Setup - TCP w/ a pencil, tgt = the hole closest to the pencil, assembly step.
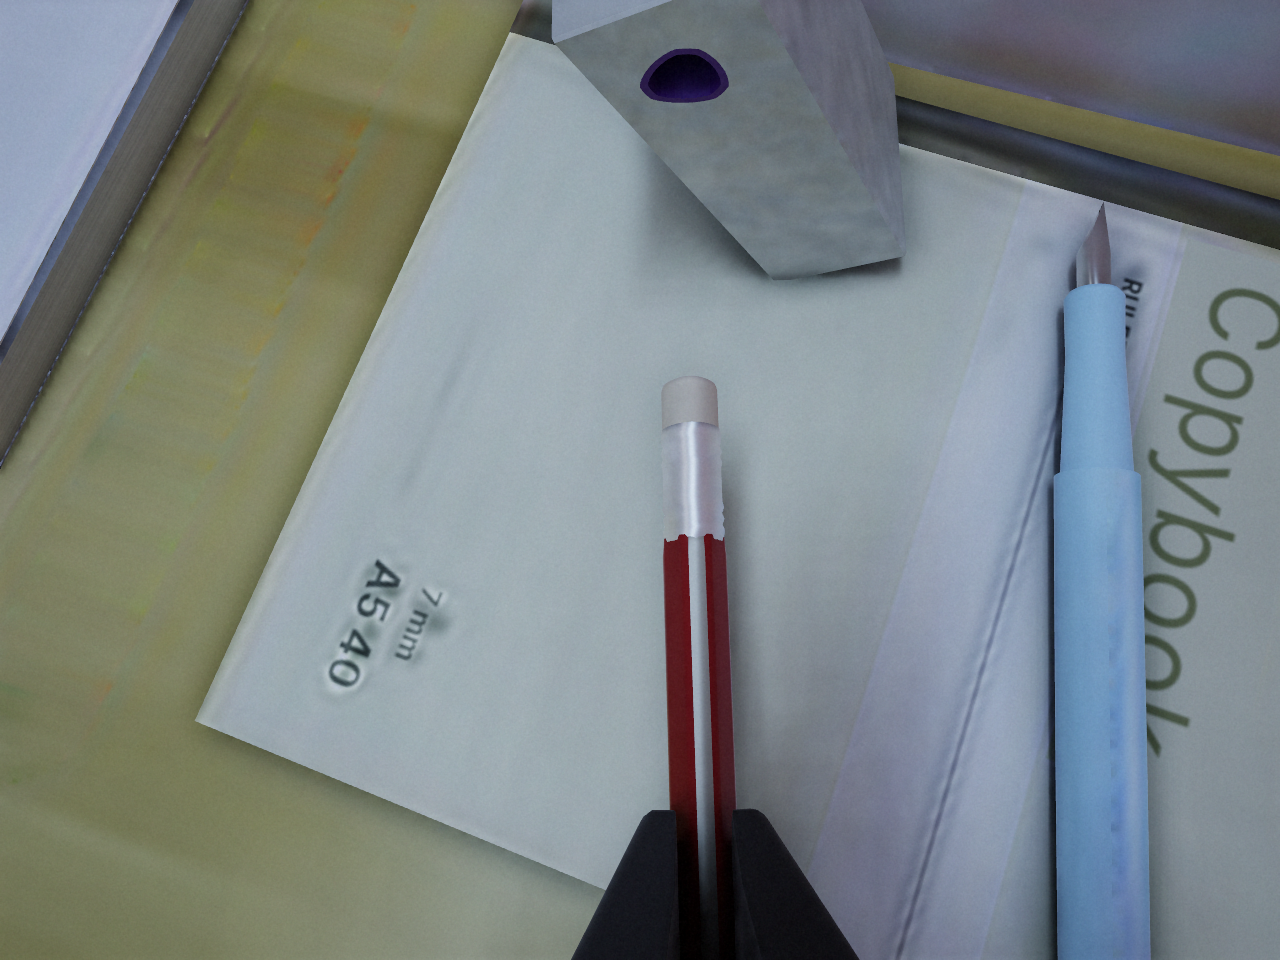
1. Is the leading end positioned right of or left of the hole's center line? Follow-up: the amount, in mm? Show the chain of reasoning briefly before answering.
Leading end at [689, 382], hole at [684, 78]
Gap along the axis ≈ 34.7 mm
Pushed straight in, it lands at [684, 122]
Its miss has a component of 1.1 px left
Scale that way ≈ 8.15 px/mm
Offset = 1.1 / 8.15 = 0.1 mm
So: 0.1 mm left
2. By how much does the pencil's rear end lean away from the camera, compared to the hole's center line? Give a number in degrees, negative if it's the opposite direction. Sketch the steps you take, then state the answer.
Leading end at [689, 382]
50 mm back along its center line: [704, 821]
If it were straight, that would be at [697, 823]
The difference has a component of 1.4 px away from the camera
At about 1.13 px/mm, that's 1.4 / 1.13 = 1.2 mm
Its rear end leans asin(1.2 / 50) = 1° that way, so its leading end points towards the camera
So: 1
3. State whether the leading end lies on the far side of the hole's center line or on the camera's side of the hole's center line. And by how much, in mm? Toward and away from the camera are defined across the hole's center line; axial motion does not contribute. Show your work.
Leading end at [689, 382], hole at [684, 78]
Gap along the axis ≈ 34.7 mm
Pushed straight in, it lands at [684, 122]
Its miss has a component of 43.4 px away from the camera
Scale that way ≈ 4.89 px/mm
Offset = 43.4 / 4.89 = 8.9 mm
So: 8.9 mm to the far side
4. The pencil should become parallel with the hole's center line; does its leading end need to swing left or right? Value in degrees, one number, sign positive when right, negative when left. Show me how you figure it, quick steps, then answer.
Leading end at [689, 382]
50 mm back along its center line: [704, 821]
If it were straight, that would be at [697, 823]
The difference has a component of 7.1 px right
At about 9.22 px/mm, that's 7.1 / 9.22 = 0.8 mm
Its rear end leans asin(0.8 / 50) = 1° that way, so its leading end points left
So: 1
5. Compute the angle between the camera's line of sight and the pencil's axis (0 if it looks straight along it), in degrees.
73
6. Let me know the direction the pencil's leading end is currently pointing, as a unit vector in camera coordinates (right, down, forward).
[-0.02, -0.98, 0.20]
